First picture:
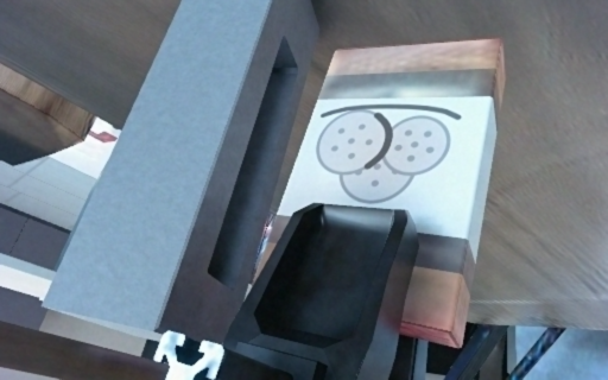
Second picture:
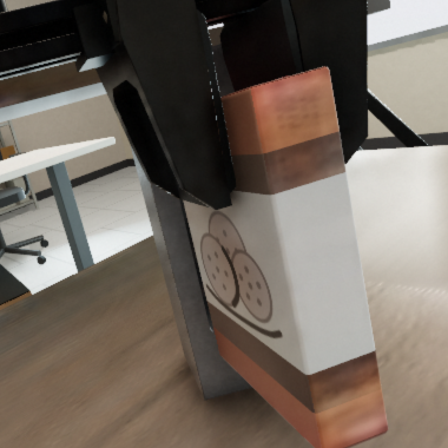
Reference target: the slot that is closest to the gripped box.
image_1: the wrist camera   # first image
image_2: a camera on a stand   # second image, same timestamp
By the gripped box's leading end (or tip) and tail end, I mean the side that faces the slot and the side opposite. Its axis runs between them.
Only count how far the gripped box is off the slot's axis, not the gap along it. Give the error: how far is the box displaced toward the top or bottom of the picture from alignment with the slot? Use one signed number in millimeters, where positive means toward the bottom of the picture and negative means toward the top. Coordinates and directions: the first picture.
+3 mm

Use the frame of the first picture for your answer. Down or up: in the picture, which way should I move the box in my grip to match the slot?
up

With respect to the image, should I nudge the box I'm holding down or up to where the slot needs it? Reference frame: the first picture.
up

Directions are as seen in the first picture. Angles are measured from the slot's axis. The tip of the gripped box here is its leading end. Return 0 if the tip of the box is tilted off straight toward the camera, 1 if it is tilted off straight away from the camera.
1

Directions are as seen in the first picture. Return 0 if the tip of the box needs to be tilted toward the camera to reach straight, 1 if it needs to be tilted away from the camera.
0

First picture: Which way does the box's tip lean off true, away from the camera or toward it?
Away

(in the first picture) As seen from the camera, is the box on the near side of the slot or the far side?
far
